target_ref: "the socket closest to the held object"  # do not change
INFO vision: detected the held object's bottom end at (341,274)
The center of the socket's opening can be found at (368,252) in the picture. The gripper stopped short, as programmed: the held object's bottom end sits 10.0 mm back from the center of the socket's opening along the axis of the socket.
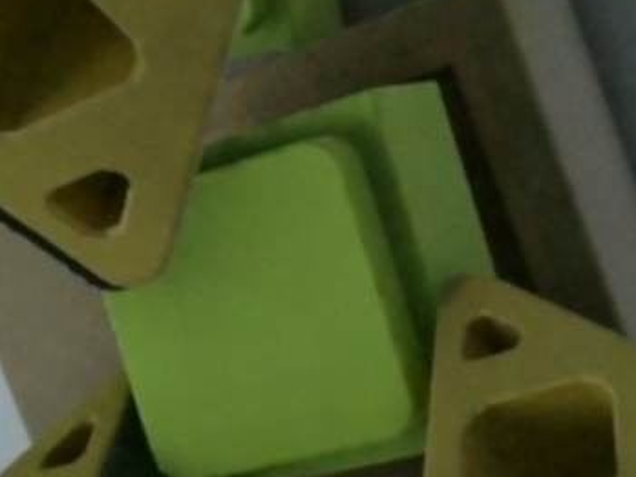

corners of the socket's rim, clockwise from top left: (191,161), (452,63), (558,350), (293,423)
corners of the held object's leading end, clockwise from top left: (167,170), (436,80), (531,388), (254,451)
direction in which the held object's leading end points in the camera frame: [0.40, -0.13, 0.91]
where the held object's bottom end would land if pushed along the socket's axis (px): (370,252)
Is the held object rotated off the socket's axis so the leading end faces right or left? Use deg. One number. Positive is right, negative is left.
+3
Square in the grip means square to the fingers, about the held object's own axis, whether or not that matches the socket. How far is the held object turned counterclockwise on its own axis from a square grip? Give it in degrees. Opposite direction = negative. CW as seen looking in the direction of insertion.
-1
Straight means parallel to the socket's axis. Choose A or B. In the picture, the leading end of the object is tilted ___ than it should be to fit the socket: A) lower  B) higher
A
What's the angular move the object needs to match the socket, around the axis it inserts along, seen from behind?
2 degrees counterclockwise
